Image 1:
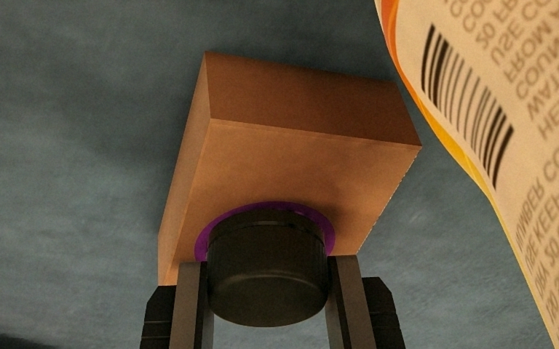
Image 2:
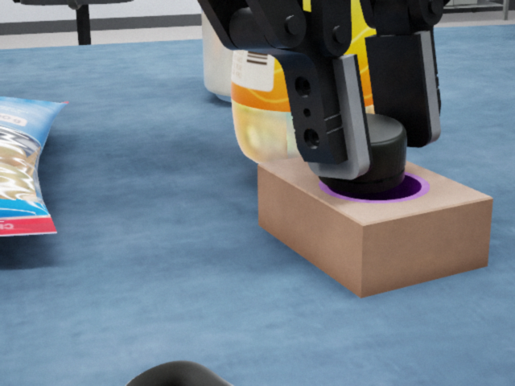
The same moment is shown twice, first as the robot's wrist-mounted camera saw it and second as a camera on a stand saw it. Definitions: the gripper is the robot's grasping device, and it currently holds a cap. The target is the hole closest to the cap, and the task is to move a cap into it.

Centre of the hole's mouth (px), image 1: (265, 247)
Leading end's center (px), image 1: (266, 241)
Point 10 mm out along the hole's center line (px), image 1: (270, 280)
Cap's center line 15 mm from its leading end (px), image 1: (266, 295)
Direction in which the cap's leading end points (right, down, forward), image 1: [-0.02, -0.79, 0.62]
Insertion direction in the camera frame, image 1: [-0.13, -0.72, 0.68]
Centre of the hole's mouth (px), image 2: (373, 184)
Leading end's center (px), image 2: (360, 174)
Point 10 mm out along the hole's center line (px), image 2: (374, 155)
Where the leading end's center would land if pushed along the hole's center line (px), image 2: (360, 180)
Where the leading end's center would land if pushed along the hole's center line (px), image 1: (265, 234)
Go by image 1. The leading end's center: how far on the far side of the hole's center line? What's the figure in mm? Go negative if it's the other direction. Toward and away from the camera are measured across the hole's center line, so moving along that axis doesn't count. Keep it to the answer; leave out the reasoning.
-5.7
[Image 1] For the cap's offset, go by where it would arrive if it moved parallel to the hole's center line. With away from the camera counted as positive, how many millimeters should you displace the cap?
5.7 mm
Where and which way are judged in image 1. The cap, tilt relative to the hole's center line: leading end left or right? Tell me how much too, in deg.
Right, 7°
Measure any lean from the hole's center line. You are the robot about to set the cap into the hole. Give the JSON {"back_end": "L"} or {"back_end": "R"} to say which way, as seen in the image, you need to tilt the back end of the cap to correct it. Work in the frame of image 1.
{"back_end": "R"}
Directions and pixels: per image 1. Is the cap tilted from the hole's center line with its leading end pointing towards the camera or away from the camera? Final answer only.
Towards
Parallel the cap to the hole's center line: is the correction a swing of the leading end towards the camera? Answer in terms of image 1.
No
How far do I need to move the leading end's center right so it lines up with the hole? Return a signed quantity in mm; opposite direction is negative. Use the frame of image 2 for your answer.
4.4
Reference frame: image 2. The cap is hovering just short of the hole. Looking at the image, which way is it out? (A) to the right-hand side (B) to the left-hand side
B
